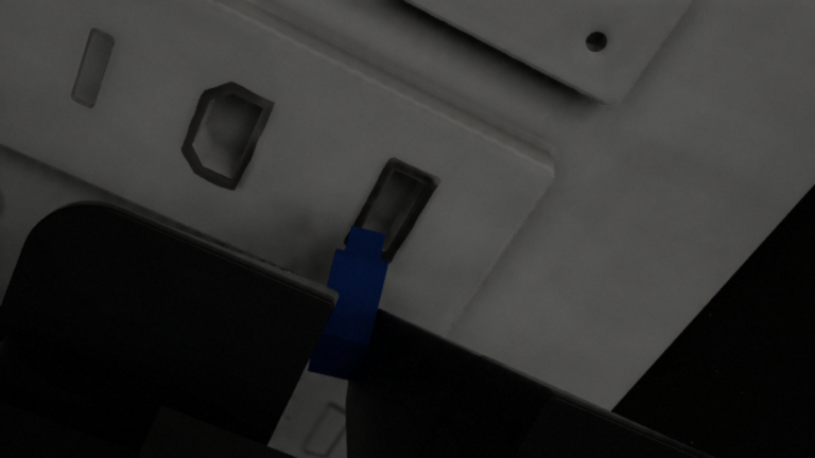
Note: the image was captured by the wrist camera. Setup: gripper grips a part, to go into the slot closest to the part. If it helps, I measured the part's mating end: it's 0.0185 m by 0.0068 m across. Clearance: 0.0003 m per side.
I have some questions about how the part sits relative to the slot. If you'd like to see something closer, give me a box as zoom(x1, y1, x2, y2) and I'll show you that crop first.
zoom(210, 40, 530, 360)
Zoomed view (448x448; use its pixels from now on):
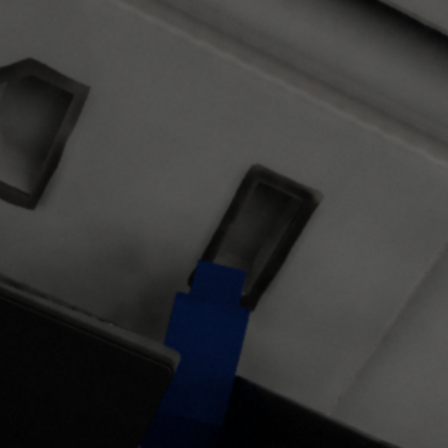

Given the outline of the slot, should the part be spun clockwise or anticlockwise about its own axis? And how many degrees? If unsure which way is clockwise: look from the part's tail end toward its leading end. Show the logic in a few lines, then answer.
Across its leading end, its midline runs from (186, 310) to (233, 321)
Matched to the slot, that would run from (188, 305) to (231, 325)
So it's rolled about 14° anticlockwise
So: 14 degrees clockwise

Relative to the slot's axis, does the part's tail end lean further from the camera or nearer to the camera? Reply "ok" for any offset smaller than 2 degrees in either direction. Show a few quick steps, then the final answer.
If it were straight, the part would be seen about 35° from end-on
It's seen about 39° from end-on
Its tail end leans 39 - 35 = 4° further from the camera, so its leading end points nearer to the camera
So: further

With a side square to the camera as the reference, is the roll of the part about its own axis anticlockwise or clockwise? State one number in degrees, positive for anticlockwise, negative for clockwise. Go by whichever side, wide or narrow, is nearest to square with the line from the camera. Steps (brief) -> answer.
Across its leading end, its midline runs from (186, 310) to (233, 321)
Square to the camera, that would run from (186, 310) to (233, 321)
So it's rolled about 0°
So: 0

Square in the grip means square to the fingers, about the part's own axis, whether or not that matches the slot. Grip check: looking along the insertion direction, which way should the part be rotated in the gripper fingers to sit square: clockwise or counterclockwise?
Clockwise

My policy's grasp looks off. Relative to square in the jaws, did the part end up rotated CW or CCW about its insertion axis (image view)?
CCW

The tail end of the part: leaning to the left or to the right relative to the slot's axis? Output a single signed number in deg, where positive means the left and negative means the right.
1

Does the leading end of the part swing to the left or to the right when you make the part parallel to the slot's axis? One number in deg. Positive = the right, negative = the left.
-1

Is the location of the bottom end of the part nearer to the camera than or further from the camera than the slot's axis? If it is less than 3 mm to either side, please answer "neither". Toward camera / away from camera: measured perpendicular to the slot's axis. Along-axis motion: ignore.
further

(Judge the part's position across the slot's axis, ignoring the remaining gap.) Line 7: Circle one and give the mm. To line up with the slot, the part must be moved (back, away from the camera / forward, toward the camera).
Forward, toward the camera, 6.5 mm
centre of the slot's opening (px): (252, 241)
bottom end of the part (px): (210, 315)
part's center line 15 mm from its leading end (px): (193, 385)
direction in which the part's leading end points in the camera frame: [0.10, -0.58, 0.81]
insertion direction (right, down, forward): [0.07, -0.53, 0.85]
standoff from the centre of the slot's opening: 11.3 mm
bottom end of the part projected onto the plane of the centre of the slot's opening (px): (218, 273)
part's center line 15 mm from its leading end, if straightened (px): (196, 379)
